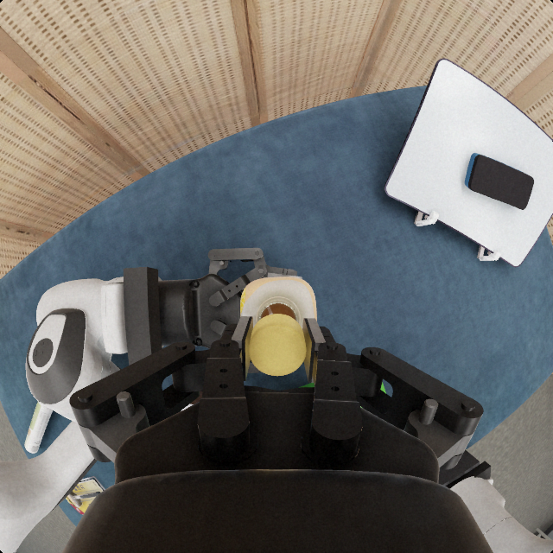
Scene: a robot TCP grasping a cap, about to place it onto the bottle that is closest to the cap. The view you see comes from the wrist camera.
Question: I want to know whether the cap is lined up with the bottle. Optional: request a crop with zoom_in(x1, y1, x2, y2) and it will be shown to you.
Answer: zoom_in(230, 300, 340, 410)
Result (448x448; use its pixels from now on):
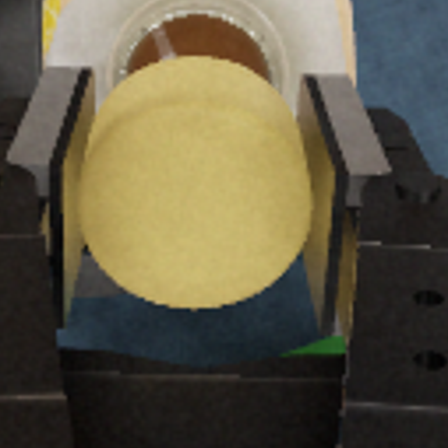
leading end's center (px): (194, 156)
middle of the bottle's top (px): (197, 89)
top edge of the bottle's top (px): (197, 3)
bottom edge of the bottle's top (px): (197, 174)
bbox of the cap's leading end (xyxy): [87, 55, 302, 249]
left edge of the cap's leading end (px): (86, 155)
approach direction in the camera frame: [0.01, 0.05, 1.00]
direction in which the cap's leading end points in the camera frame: [0.00, -0.18, 0.98]
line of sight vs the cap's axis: 23°
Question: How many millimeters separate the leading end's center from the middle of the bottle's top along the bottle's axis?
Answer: Hard to tell when looking along the axis: roughly 4 to 22 mm. A side view would help.
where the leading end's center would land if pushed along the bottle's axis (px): (195, 147)
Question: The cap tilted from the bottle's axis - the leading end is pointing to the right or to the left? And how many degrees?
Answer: 0°
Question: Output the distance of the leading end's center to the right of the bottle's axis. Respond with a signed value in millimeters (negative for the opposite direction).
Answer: -0.3
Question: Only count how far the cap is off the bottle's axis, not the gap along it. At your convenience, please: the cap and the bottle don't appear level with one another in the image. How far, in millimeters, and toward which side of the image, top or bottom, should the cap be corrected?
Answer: Toward the top, 8.8 mm
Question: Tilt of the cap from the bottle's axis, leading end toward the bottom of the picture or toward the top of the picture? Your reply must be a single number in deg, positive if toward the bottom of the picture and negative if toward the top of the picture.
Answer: -13
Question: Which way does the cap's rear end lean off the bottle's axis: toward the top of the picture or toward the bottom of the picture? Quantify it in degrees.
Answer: 13° down
